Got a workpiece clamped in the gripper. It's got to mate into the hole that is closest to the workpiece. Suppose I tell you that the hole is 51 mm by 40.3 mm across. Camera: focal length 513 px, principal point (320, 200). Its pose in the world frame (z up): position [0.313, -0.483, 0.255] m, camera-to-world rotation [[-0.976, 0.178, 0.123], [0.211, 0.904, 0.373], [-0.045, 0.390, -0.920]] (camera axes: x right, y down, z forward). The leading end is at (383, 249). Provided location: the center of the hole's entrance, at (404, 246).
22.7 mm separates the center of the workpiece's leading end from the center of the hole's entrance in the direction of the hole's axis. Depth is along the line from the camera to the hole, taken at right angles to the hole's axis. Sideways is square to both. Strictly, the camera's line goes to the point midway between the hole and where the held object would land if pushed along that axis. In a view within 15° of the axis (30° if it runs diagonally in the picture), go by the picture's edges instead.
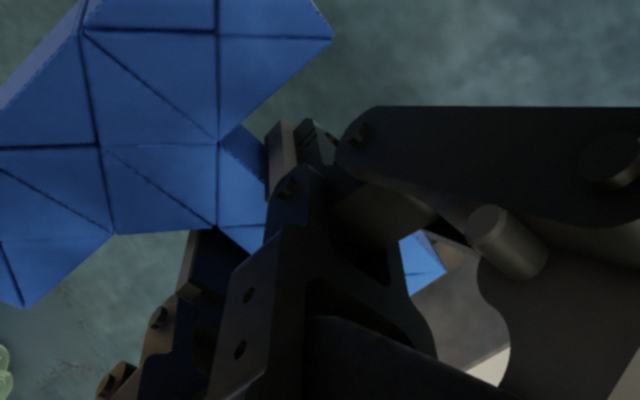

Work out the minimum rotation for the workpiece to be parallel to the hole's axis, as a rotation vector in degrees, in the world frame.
[8, 5, 2]
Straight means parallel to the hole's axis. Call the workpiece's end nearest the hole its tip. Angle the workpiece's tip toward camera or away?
toward
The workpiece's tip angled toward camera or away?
away
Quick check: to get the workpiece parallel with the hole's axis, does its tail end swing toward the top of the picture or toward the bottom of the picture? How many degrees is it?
1.1° up
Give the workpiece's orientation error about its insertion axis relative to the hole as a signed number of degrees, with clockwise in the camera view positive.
-3.7°
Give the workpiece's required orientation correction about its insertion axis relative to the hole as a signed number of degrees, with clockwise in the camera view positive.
3.7°
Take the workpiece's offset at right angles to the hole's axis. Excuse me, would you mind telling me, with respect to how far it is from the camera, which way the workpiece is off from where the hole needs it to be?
Too near the camera
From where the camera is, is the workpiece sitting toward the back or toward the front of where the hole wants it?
front
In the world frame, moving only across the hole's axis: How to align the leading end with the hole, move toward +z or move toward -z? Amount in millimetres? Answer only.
20.9 mm -z
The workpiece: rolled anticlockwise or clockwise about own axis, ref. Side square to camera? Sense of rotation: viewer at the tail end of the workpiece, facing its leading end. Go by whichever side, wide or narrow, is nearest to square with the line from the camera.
clockwise
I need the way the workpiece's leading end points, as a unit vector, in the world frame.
[-0.43, 0.81, -0.40]
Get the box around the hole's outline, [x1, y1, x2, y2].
[356, 182, 466, 319]
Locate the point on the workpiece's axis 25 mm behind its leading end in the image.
(342, 214)
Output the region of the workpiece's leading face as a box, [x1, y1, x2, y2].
[331, 181, 450, 328]
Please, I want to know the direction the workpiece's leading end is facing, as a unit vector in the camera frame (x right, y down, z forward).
[0.61, 0.50, 0.62]
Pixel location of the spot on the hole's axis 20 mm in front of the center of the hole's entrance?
(374, 218)
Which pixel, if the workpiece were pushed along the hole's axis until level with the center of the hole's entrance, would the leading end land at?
(420, 282)
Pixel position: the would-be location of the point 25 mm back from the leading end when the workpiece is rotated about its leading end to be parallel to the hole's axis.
(338, 208)
